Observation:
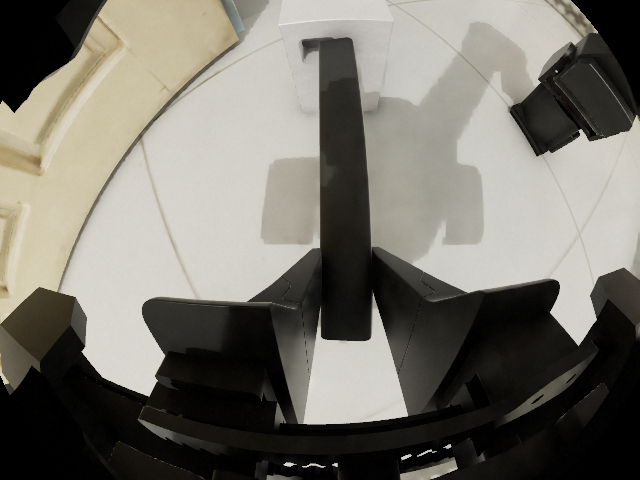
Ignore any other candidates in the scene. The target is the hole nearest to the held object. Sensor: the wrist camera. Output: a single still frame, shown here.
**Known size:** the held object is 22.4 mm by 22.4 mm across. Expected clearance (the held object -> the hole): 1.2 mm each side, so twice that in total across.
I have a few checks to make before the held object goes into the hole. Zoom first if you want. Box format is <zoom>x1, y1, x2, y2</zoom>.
<zoom>280, 10, 410, 140</zoom>
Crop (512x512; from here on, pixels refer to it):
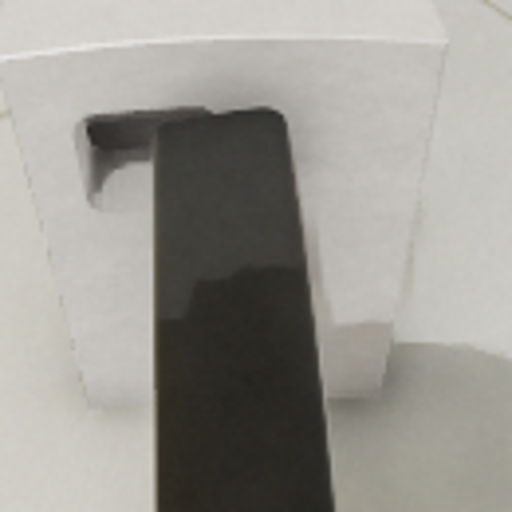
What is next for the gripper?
Twist the held object 9° clockwise, as seen from its tail end. Move the held object 13.2 mm left and 2.0 mm to the far side. Then push it straight in.
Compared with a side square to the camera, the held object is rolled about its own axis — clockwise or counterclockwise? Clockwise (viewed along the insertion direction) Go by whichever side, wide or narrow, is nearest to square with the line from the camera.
Counterclockwise
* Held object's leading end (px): (227, 159)
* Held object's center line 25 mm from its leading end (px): (235, 251)
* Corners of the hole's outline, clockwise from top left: (68, 117), (219, 105), (223, 205), (89, 215)
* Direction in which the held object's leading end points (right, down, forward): [-0.01, -0.99, 0.11]
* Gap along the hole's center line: 2.9 mm
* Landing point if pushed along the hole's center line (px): (226, 149)
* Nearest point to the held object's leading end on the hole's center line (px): (150, 171)
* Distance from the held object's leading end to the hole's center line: 13.3 mm
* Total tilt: 1°
